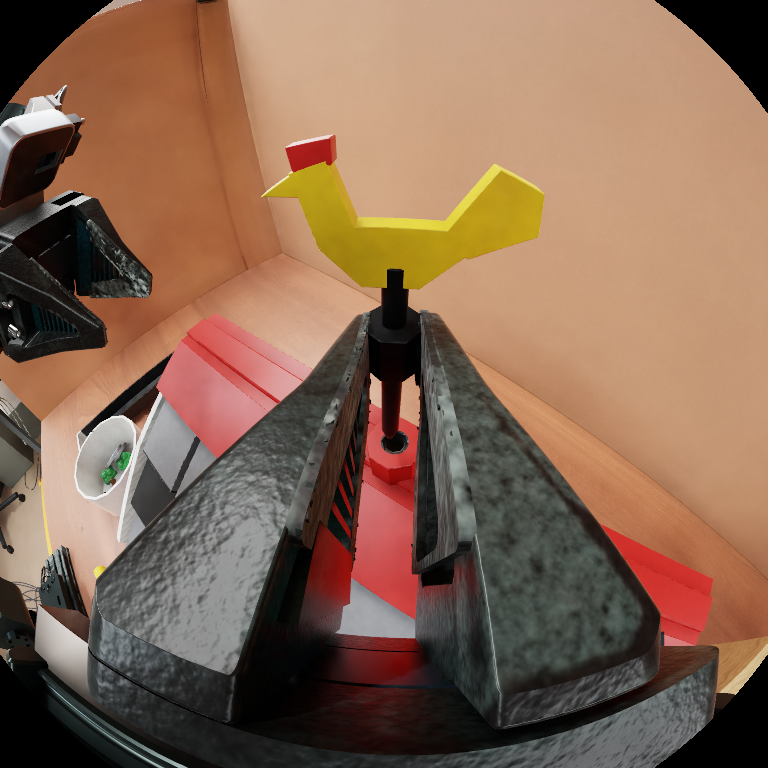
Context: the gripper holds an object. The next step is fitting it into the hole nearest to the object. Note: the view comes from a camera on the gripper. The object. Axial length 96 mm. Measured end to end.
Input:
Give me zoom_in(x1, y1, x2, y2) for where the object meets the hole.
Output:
zoom_in(330, 380, 450, 500)
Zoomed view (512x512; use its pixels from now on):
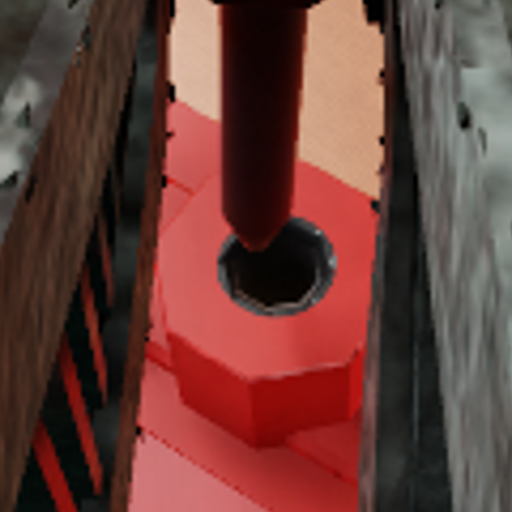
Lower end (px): (255, 239)
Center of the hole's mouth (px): (276, 264)
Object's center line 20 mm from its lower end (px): (260, 106)
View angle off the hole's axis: 28.8 degrees
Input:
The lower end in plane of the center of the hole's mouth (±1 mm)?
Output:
No
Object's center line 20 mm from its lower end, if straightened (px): (242, 103)
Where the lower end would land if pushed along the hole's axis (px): (258, 282)
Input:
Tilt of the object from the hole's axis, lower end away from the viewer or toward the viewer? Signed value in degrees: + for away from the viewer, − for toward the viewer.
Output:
0.8
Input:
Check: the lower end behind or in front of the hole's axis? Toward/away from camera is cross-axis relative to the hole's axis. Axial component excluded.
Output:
In front
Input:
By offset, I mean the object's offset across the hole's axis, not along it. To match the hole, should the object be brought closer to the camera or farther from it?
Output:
Farther
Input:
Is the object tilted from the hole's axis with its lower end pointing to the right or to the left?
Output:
Left
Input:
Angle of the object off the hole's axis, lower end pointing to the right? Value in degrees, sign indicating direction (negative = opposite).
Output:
-3.7
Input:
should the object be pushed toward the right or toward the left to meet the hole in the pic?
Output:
toward the right
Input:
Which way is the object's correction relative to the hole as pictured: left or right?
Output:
Right
